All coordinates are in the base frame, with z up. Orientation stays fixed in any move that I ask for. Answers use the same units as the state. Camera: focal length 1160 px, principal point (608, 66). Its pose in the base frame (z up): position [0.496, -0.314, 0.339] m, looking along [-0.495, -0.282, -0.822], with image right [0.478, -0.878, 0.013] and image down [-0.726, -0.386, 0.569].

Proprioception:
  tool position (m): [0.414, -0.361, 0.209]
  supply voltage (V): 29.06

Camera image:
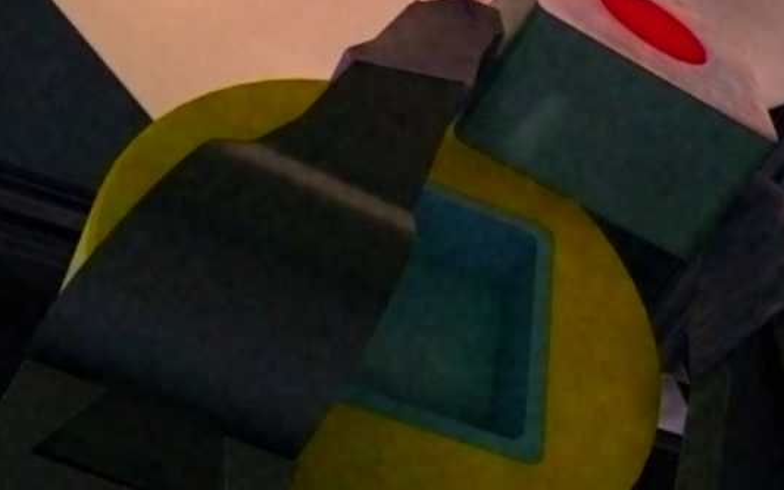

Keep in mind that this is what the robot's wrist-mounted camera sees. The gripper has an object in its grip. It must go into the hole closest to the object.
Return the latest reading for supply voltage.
29.06 V

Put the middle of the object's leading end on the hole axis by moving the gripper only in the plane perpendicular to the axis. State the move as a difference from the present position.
[0.000, 0.015, 0.017]
